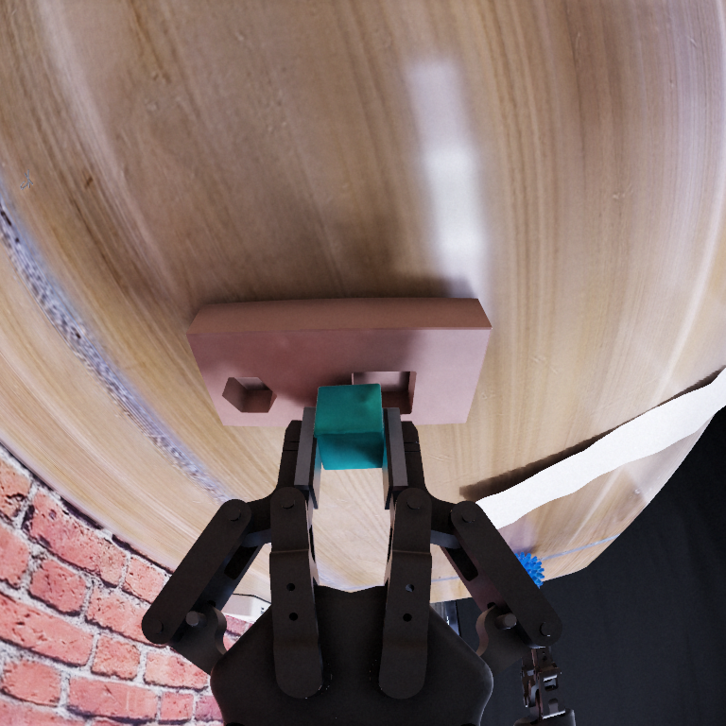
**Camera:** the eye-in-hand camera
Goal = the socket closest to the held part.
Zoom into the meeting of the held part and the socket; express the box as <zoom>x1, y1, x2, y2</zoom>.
<zoom>250, 310, 440, 500</zoom>
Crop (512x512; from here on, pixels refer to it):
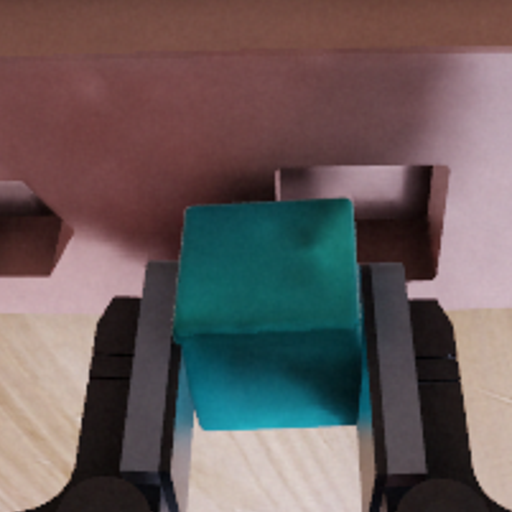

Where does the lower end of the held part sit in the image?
(275, 255)

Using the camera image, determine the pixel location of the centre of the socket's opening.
(361, 228)

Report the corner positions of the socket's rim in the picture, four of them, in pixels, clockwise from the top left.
(275, 167), (450, 164), (436, 280), (280, 284)

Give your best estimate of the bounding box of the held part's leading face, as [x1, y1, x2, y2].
[183, 192, 358, 310]

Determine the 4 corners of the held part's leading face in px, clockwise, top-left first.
(183, 202), (352, 192), (358, 302), (208, 310)

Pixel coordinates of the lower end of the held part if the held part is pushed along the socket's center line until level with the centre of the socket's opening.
(275, 237)

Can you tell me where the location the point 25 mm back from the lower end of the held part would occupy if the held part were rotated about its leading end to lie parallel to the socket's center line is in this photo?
(274, 381)

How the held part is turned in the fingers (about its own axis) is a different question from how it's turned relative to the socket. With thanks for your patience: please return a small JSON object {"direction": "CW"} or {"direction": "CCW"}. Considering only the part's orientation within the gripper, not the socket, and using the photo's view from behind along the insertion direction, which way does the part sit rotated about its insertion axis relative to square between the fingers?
{"direction": "CCW"}

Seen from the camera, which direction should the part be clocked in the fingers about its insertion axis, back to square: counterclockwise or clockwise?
clockwise

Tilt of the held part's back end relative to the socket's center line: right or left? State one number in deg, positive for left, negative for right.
0

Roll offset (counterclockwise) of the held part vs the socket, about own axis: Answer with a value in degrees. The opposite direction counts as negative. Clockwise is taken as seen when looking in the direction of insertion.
3

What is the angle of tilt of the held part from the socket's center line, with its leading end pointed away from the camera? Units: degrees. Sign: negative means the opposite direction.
0

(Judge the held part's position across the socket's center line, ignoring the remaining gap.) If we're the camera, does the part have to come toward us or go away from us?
toward us

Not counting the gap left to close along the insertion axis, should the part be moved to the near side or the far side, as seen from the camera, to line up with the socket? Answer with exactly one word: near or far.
near
